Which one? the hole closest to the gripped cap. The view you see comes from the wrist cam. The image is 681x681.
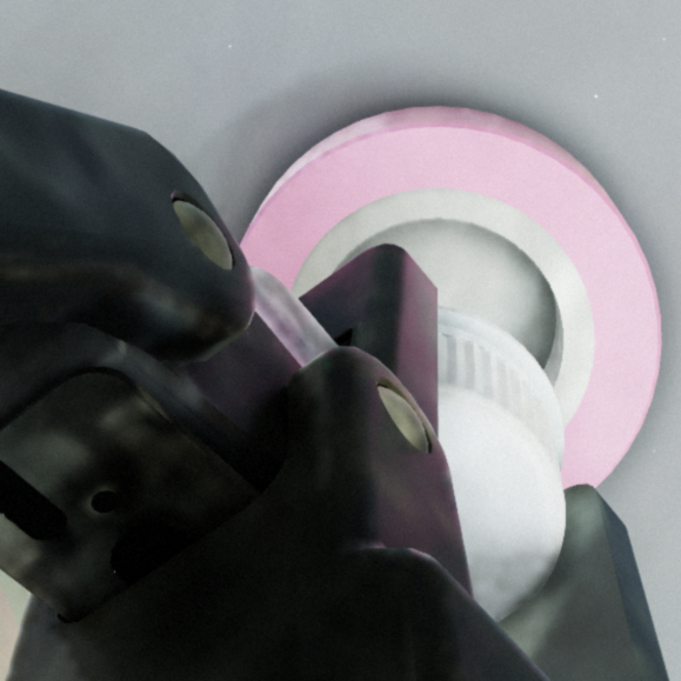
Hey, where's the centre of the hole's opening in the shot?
x=437, y=340
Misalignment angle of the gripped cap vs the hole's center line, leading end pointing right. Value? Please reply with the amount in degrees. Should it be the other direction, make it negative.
1
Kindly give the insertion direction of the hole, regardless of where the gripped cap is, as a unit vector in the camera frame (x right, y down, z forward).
[0.11, -0.14, 0.98]
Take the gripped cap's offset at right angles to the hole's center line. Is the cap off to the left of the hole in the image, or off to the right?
It's off to the left.
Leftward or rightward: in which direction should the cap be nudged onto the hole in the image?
Rightward
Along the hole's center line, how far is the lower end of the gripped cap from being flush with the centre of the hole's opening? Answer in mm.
32 mm
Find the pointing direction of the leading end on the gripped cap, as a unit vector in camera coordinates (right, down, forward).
[0.11, -0.26, 0.96]
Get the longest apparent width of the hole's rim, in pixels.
251
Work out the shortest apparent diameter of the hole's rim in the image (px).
240
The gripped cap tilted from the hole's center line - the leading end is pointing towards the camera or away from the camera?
Towards
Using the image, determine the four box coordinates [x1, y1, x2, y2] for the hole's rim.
[314, 218, 563, 459]
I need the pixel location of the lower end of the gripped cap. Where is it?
x=418, y=434
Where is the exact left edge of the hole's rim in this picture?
x=313, y=340
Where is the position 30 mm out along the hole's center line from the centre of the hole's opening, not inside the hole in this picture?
x=440, y=424
